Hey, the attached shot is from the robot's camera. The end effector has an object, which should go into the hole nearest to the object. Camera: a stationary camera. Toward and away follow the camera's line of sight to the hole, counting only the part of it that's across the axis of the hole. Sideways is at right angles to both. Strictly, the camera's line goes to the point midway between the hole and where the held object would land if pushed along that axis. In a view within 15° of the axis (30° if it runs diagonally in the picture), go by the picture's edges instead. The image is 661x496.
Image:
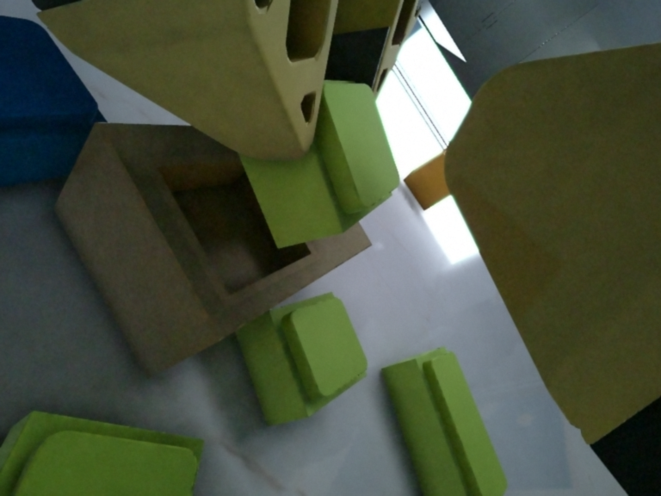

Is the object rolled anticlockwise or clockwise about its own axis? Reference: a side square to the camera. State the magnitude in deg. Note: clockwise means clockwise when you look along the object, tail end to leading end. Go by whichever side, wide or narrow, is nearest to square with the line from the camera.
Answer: Clockwise, 1.4°

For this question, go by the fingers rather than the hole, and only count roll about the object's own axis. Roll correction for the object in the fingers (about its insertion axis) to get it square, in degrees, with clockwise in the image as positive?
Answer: -8.2°

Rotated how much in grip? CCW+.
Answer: -8.2°

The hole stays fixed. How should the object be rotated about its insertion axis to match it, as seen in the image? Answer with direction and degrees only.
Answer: clockwise 6.7 degrees

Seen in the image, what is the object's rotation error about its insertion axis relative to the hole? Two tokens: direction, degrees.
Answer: anticlockwise 6.7

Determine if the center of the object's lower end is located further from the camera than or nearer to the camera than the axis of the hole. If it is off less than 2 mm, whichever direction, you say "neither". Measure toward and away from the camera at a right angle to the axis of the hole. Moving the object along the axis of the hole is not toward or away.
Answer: Further

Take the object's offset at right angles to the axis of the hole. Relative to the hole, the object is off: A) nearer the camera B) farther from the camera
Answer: B

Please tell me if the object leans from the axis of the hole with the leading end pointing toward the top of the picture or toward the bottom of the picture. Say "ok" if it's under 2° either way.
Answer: Up

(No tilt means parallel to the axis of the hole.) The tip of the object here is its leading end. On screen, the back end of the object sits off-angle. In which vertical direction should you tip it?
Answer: Up

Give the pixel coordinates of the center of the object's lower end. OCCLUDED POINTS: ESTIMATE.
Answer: (289, 172)

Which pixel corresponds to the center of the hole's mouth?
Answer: (245, 216)

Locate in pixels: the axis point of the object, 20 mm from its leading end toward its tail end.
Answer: (353, 147)

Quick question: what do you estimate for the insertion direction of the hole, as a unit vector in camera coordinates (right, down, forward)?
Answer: [-0.70, 0.43, 0.57]

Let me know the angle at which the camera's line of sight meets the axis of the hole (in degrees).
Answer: 47.0°

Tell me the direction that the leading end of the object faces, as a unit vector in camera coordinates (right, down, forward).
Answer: [-0.81, 0.17, 0.56]

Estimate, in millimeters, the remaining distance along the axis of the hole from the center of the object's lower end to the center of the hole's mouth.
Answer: 11.1 mm

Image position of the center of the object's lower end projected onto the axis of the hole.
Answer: (271, 194)

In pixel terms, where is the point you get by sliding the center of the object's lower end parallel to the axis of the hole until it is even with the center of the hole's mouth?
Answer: (265, 193)
